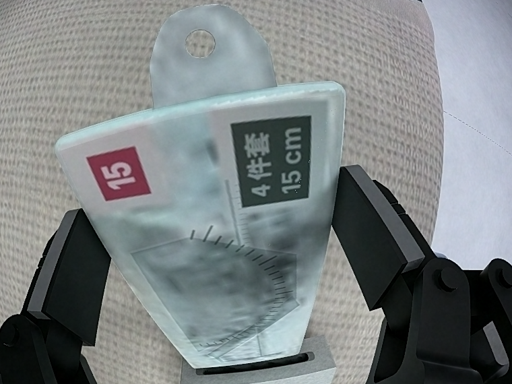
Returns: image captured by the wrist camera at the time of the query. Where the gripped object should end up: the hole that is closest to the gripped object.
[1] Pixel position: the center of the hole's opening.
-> (255, 365)
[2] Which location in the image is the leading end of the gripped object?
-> (245, 360)
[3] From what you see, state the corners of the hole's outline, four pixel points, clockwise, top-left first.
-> (202, 366), (307, 352), (309, 360), (201, 374)
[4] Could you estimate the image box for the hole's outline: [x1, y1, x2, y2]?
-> [201, 352, 309, 374]
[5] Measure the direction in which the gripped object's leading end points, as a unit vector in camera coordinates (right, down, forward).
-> [0.12, 0.78, 0.62]
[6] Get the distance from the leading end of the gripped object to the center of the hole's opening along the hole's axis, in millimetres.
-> 5.4 mm
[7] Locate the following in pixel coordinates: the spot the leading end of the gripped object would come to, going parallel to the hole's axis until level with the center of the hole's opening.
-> (246, 363)
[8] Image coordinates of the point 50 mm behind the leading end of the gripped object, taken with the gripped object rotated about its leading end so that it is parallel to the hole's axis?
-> (238, 318)
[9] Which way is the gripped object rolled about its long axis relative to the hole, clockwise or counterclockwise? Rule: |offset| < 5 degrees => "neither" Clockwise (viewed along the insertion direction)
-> neither
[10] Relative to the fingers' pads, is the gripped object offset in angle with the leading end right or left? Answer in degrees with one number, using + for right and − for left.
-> -1
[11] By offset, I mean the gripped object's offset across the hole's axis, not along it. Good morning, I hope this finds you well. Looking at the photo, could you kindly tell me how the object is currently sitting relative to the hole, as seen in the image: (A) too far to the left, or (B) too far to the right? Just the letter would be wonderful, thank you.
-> A
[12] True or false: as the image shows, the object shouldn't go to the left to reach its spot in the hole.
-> True
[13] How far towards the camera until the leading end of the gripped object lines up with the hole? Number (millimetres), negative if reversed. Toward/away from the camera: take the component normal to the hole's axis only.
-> 3.3
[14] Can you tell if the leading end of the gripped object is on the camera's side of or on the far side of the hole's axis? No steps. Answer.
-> Far side
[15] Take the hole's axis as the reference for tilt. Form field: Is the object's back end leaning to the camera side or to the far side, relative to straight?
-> The back end leans 13° to the camera side.
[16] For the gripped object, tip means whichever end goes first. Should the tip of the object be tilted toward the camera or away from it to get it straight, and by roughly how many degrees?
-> Toward the camera, 13°
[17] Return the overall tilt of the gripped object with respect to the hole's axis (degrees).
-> 13 degrees
